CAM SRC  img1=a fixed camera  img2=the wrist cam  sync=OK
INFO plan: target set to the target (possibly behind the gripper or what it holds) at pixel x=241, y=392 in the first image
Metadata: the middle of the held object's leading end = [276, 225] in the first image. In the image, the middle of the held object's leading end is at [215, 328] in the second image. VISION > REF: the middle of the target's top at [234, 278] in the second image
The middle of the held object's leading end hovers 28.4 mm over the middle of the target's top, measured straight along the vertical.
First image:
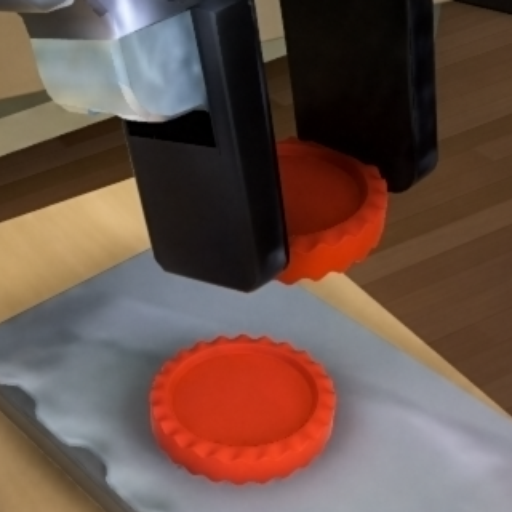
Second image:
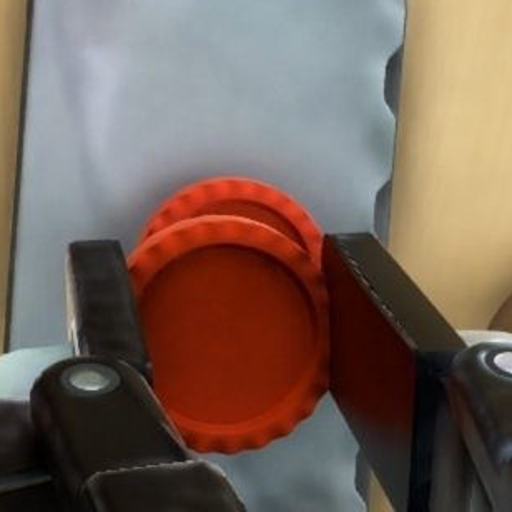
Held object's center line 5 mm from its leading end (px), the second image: [222, 336]
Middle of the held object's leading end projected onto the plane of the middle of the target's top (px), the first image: [266, 364]
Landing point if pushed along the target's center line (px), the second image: [184, 290]
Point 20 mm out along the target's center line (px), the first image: [246, 298]
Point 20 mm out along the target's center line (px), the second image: [261, 303]

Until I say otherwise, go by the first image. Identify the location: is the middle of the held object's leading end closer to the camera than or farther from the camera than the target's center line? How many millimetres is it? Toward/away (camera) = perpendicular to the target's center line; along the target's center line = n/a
Farther, 7.4 mm

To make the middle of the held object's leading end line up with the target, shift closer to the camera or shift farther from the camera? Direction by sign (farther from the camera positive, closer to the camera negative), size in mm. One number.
-7.4
